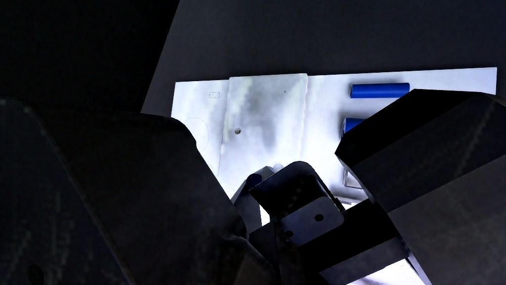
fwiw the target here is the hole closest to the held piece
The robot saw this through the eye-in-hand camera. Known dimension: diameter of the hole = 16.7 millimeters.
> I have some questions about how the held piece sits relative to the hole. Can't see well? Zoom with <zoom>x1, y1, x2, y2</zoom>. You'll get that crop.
<zoom>210, 120, 310, 220</zoom>
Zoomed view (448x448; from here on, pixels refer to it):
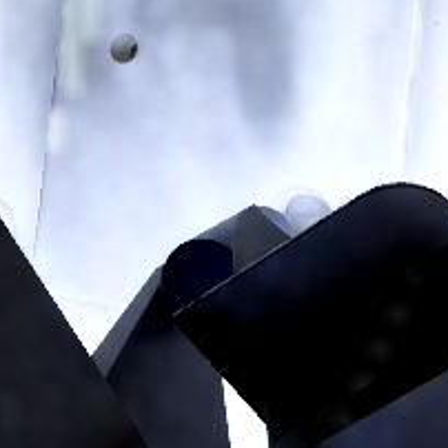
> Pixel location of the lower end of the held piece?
[260, 239]
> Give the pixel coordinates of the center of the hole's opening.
[302, 222]
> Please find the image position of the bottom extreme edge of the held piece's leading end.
[261, 273]
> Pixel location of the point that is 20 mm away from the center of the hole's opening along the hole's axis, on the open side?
[283, 227]
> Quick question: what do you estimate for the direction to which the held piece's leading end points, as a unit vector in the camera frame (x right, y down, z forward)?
[0.29, 0.01, 0.96]
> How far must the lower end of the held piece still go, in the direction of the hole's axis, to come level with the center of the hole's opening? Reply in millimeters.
Hard to tell from nearly end-on: probably 28 to 50 mm. A look from the side would help.
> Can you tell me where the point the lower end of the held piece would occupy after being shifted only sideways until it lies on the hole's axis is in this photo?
[272, 230]
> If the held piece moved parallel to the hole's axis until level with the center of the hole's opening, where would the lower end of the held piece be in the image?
[291, 229]
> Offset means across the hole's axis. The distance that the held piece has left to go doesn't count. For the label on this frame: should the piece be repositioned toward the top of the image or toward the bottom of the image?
Top
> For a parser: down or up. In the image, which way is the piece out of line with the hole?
down
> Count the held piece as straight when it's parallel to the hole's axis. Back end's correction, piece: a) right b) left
b
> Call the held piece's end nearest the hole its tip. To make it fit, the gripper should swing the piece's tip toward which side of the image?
Right
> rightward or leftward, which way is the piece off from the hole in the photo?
leftward
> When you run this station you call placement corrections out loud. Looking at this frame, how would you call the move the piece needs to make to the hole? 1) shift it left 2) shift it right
2
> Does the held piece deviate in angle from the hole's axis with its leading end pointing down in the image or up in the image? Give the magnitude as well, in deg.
up, 4 deg
